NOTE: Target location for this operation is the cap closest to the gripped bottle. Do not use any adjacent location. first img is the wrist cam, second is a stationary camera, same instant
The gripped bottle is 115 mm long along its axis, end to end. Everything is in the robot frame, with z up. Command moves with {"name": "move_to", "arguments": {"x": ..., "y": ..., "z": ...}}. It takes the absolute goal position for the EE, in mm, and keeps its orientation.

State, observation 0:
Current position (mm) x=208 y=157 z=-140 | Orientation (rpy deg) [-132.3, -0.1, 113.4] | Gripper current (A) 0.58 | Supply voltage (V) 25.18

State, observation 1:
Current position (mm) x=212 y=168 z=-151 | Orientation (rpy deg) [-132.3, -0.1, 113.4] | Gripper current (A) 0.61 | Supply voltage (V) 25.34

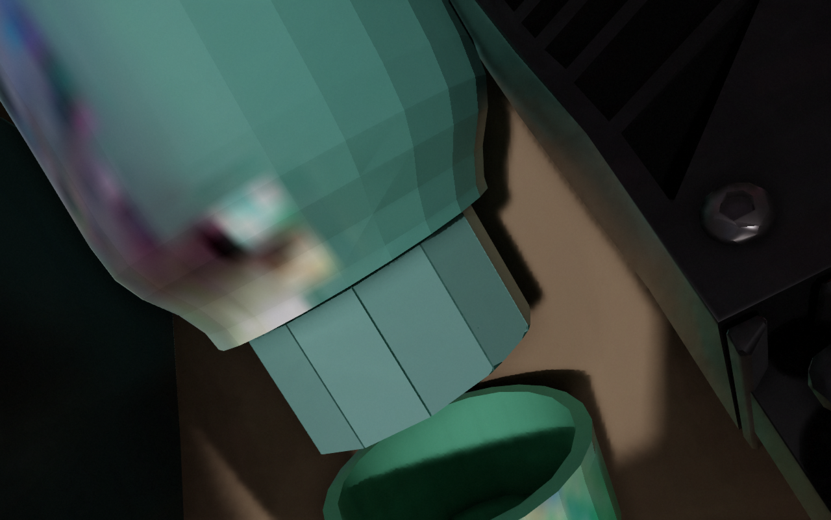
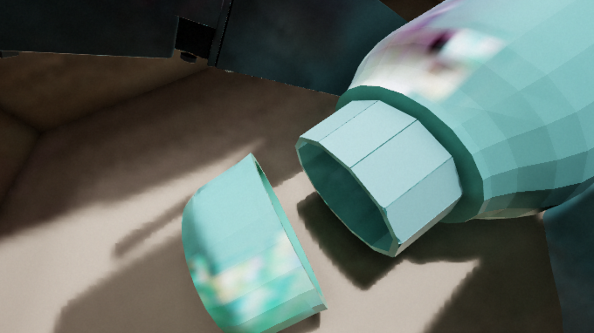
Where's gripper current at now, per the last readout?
0.61 A
